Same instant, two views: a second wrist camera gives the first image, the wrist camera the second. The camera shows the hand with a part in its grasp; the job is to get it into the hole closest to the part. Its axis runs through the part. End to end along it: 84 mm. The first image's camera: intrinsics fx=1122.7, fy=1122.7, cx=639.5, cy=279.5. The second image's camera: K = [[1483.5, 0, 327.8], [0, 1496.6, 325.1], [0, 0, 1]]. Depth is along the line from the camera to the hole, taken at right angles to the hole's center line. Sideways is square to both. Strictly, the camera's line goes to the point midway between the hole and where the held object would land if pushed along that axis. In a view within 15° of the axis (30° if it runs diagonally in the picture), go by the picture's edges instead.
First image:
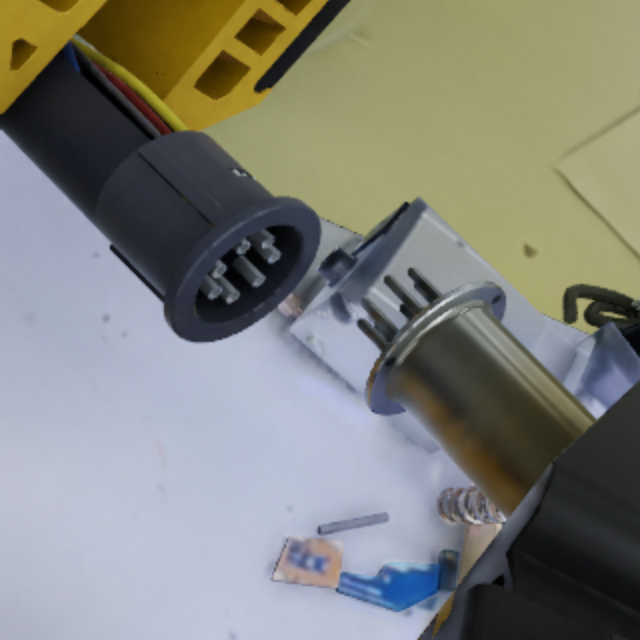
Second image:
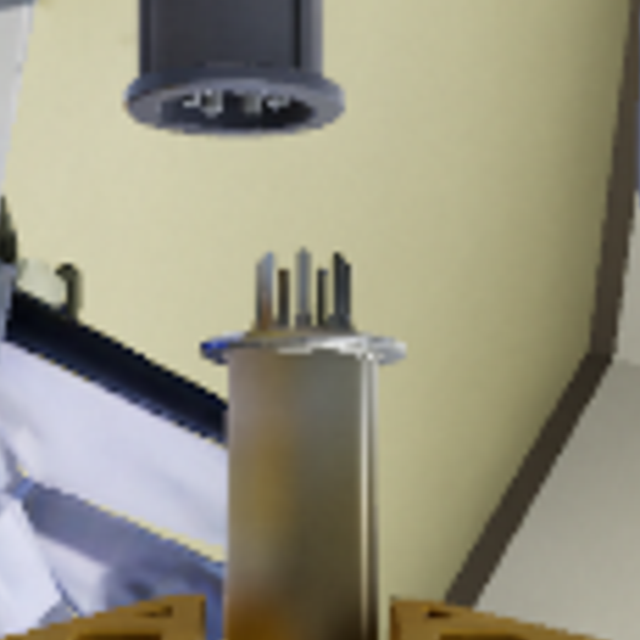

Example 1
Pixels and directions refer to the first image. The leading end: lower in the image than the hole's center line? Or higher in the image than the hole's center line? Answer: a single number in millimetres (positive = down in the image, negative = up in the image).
-13.1
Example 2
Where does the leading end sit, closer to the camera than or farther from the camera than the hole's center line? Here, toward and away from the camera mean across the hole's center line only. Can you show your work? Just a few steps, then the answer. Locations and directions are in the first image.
The first image: leading end at (387, 296), hole at (250, 275)
The second image: leading end at (303, 258), hole at (235, 112)
Let g be the gap along the axis, d the offset away from the first image's camera, and s the offset downward in the first image
s ≈ -13.1 mm
In the first image it looks 17.5 mm out along the axis: 0.88 g + 0.47 d + 0.02 s = 17.5
In the second image it looks 9.7 mm across the axis (right is positive): -0.5 d - 0.86 s = 9.7
Solving: g = 18.5 mm, d = 3.1 mm
Final answer: farther
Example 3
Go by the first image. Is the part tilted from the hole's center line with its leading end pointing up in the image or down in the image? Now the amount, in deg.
3 degrees up
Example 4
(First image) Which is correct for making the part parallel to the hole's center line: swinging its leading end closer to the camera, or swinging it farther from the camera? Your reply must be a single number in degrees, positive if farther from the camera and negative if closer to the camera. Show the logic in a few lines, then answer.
If it were straight, the part would be seen about 67° from end-on
It's seen about 63° from end-on
Its tail end leans 67 - 63 = 4° closer to the camera, so its leading end points farther from the camera
Final answer: -4
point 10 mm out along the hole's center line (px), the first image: (290, 314)
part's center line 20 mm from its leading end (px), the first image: (464, 376)
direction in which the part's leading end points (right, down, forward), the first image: [-0.69, -0.65, 0.31]
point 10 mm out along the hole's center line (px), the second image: (234, 185)
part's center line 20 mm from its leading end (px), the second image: (302, 400)
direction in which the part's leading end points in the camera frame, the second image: [0.00, -0.98, 0.18]
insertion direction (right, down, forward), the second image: [0.00, -0.99, 0.10]
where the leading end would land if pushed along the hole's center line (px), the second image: (303, 129)
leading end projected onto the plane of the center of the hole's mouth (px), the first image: (314, 228)
